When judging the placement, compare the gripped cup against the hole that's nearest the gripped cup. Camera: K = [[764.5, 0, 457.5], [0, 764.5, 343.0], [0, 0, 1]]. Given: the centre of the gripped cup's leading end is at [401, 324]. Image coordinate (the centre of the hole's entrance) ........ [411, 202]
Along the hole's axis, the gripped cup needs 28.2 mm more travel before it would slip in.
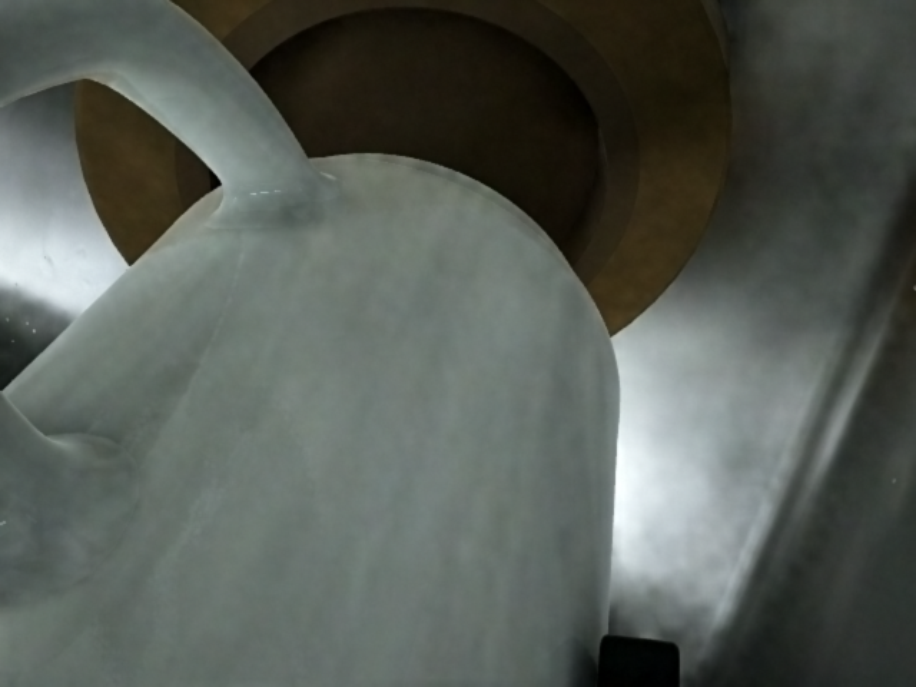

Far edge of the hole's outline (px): [410, 336]
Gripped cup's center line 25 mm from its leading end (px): [356, 427]
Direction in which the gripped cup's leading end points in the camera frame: [0.22, -0.63, 0.74]
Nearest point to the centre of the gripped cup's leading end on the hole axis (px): [411, 304]
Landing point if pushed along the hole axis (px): [403, 222]
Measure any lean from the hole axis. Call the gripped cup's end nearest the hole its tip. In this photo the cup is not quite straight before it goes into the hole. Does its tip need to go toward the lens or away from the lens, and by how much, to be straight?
Toward the lens, 6.0°
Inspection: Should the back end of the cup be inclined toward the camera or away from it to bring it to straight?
The back end should be inclined 6.0° away from the camera.
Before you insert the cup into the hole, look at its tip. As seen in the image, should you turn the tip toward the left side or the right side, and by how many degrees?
The left side, 15.2 degrees
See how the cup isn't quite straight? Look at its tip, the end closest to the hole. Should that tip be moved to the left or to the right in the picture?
Left
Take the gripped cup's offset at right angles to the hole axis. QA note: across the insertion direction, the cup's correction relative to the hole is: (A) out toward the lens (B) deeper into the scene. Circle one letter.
A
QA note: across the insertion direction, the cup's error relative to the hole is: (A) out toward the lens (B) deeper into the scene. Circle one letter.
B
